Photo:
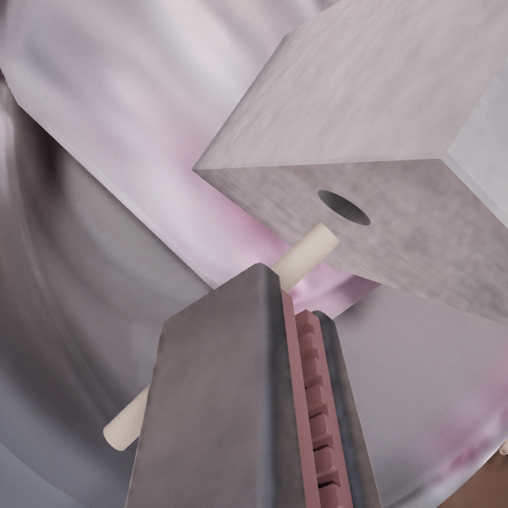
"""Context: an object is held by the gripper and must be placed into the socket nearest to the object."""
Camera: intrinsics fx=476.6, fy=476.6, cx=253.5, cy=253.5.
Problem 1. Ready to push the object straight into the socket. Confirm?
No. Swing the object's back end 13° right and 5° to the near side, pivoting on its leading end. Shift the object 2.2 mm to the far side. Then guide it straight in.
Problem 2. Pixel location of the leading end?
(328,232)
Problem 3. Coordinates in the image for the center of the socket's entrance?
(343,208)
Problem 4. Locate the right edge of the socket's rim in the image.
(369,224)
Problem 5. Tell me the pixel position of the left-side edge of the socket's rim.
(317,191)
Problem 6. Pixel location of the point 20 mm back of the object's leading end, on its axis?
(239,318)
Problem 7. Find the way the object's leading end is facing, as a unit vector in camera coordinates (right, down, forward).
[0.72, -0.69, -0.02]
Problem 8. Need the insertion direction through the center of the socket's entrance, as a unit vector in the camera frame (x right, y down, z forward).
[0.55, -0.83, 0.09]
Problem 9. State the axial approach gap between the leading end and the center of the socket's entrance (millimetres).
5.3
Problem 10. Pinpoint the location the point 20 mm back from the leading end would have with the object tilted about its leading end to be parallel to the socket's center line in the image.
(260,337)
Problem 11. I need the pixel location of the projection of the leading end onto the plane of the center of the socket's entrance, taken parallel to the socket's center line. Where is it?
(346,205)
